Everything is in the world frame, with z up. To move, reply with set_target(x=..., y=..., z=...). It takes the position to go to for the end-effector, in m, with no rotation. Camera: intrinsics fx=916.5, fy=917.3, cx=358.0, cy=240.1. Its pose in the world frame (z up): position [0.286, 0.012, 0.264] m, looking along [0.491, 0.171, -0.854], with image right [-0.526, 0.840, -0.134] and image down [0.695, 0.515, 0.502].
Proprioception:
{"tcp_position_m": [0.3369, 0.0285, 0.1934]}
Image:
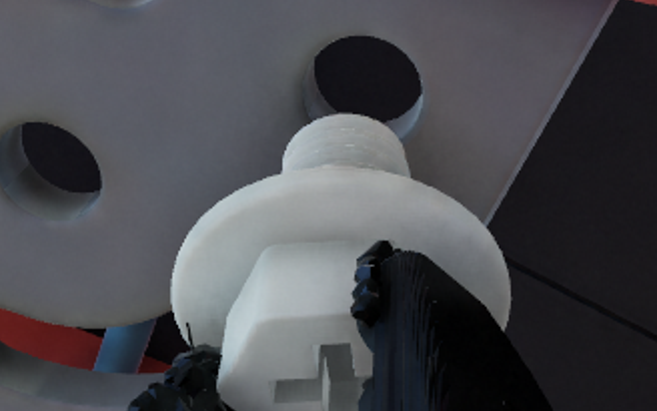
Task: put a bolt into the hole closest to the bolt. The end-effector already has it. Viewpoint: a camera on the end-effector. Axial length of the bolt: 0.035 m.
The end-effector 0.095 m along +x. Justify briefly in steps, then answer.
Now at [0.3369, 0.0285, 0.1934]
Move by [0.0950, 0.0000, 0.0000]
x: 0.3369 + 0.0950 = 0.4319
y: 0.0285 + 0.0000 = 0.0285
z: 0.1934 + 0.0000 = 0.1934
So: set_target(x=0.4319, y=0.0285, z=0.1934)
